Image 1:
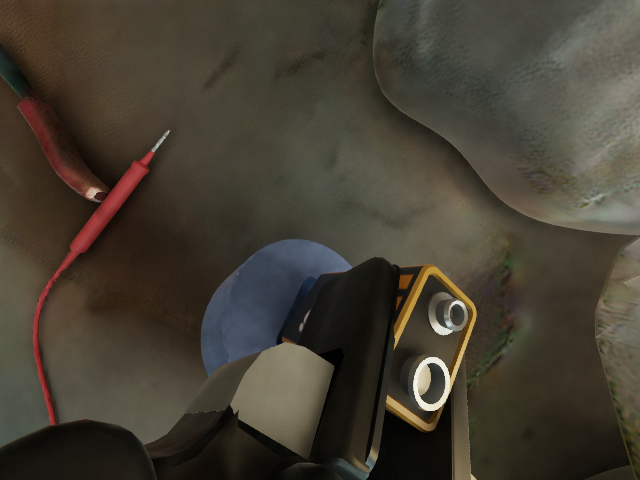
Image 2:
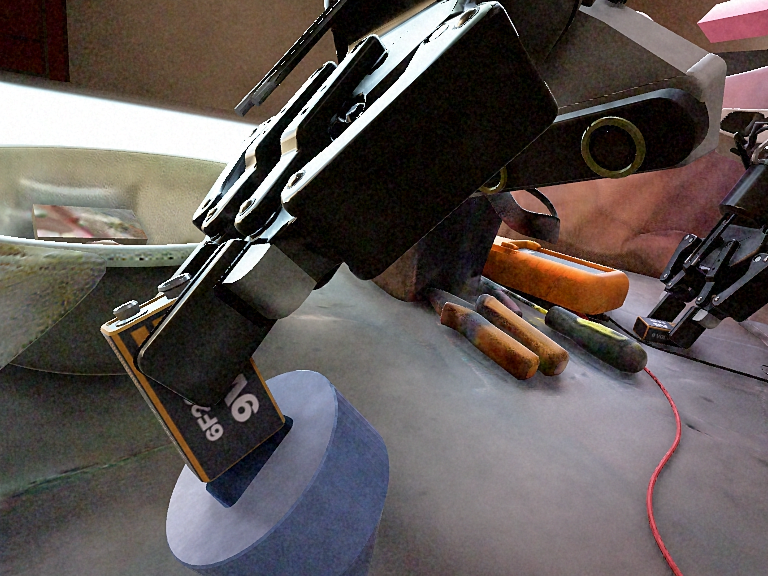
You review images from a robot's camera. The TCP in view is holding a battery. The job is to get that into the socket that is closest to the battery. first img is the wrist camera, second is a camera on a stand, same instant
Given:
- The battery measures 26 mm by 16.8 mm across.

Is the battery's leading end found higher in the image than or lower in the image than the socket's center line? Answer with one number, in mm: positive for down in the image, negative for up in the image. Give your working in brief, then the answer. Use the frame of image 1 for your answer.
Leading end at [320, 317], socket at [313, 320]
Gap along the axis ≈ 5.2 mm
Pushed straight in, it lands at [312, 320]
Its miss has a component of 0.7 px up in the image
Scale that way ≈ 3.09 px/mm
Offset = 0.7 / 3.09 = 0.2 mm
Final answer: -0.2

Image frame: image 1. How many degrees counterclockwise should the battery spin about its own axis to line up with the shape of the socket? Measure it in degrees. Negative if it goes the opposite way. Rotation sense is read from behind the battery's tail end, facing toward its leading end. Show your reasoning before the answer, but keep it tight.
Across its leading end, its midline runs from [298, 354] to [340, 284]
Matched to the socket, that would run from [299, 355] to [339, 283]
So it's rolled about 2° clockwise
Final answer: 2

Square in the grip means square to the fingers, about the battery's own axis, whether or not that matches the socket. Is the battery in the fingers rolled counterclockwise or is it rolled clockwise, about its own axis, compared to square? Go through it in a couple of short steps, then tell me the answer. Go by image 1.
Across its leading end, its midline runs from [298, 354] to [340, 284]
Square in the fingers, that would run from [297, 354] to [341, 285]
So it's rolled about 2° counterclockwise
Final answer: counterclockwise

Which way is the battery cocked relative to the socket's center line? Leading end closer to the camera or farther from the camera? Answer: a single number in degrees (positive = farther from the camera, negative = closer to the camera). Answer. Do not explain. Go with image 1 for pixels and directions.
11
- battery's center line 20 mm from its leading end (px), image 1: [355, 325]
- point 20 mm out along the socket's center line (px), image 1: [351, 309]
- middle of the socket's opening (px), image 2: [249, 454]
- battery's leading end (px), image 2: [238, 444]
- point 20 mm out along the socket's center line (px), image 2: [199, 413]
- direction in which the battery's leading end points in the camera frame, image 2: [0.36, 0.88, 0.32]
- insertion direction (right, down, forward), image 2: [0.53, 0.70, 0.48]
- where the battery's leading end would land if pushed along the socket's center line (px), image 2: [250, 454]

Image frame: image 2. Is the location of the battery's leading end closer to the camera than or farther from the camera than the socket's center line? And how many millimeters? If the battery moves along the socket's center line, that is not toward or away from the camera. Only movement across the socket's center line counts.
0.5 mm closer
